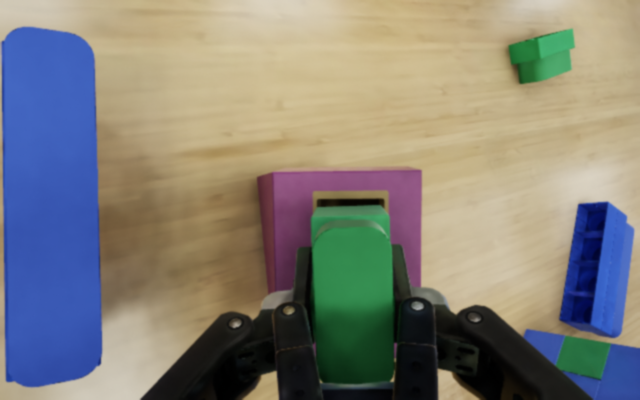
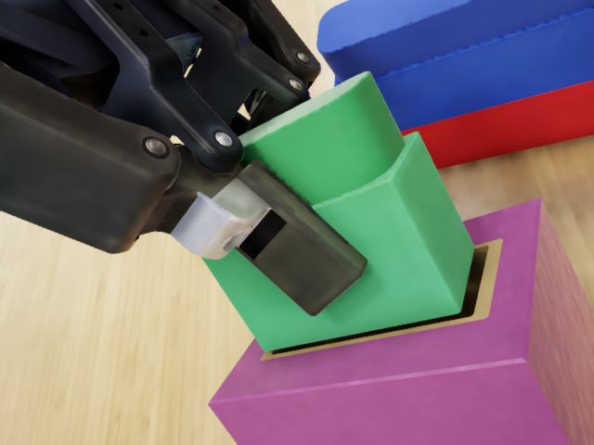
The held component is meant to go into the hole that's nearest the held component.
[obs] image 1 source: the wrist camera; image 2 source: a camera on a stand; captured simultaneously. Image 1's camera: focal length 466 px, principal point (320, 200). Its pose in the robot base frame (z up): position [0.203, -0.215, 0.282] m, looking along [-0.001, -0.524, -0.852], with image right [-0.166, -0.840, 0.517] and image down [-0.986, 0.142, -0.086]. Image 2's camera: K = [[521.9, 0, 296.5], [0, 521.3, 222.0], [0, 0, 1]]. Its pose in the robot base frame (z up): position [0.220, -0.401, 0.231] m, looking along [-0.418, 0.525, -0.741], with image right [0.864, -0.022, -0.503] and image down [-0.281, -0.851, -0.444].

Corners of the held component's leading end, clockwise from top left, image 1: (315, 207), (381, 205), (384, 334), (320, 335)
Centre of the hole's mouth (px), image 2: (375, 302)
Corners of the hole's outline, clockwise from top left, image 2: (311, 292), (489, 244), (473, 316), (270, 355)
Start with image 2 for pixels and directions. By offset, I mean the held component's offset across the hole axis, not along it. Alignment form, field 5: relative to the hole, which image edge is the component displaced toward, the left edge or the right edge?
Left edge
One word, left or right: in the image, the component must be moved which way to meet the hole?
right
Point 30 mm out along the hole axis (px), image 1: (351, 282)
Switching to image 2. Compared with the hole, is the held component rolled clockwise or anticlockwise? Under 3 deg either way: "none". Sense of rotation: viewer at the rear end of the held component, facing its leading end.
none
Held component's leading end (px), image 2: (365, 300)
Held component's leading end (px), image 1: (350, 271)
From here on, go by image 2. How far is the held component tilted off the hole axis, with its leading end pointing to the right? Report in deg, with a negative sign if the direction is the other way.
-1
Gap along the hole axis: 1 mm
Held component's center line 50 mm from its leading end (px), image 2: (280, 154)
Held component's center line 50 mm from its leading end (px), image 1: (353, 303)
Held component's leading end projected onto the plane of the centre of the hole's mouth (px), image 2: (367, 303)
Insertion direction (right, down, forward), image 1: [0.05, -0.11, 0.99]
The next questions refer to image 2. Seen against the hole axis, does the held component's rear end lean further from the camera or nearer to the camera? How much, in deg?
Nearer, 1 deg
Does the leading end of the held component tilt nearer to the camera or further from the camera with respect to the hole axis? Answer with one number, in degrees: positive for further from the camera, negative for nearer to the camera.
+1
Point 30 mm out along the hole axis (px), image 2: (325, 216)
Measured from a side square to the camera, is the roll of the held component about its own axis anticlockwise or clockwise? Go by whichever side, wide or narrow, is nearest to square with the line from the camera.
Clockwise
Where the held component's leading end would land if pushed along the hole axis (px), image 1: (350, 270)
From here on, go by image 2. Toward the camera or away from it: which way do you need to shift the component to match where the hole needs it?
Toward
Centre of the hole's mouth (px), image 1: (350, 264)
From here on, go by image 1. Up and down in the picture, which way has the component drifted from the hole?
Down
